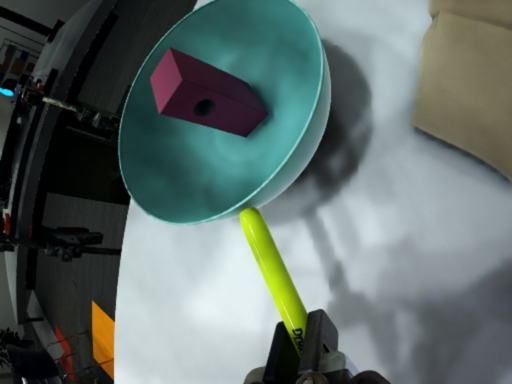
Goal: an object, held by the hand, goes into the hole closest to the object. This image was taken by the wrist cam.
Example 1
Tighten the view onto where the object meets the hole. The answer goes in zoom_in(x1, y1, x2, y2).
zoom_in(110, 30, 410, 330)
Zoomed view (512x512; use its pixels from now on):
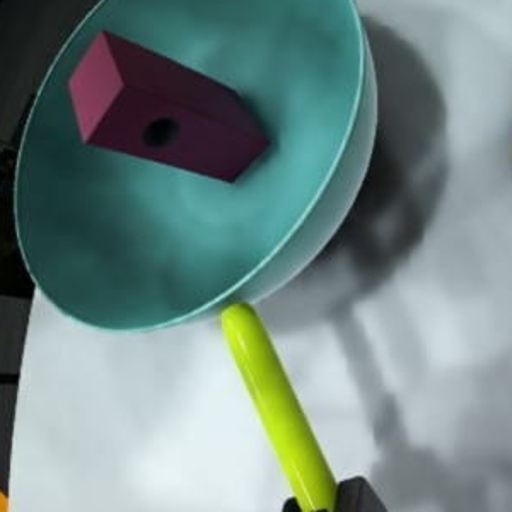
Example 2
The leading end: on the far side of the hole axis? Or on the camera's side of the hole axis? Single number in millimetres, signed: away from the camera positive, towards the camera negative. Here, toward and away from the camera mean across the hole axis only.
-1
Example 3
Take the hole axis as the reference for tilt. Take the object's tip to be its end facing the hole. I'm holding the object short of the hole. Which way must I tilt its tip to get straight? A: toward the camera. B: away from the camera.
B
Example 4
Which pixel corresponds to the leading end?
(233,307)
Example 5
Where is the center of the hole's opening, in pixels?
(161,133)
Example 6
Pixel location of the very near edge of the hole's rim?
(156,121)
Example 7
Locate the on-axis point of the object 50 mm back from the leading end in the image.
(306,466)
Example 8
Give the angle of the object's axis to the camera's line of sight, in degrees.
77 degrees
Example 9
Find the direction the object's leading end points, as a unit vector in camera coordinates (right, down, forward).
[-0.40, -0.87, 0.27]
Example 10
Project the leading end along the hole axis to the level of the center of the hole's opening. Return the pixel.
(156,133)
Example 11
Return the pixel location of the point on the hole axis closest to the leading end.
(239,305)
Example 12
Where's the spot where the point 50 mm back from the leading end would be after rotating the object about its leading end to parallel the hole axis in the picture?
(309,468)
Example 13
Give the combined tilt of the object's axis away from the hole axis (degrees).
8 degrees
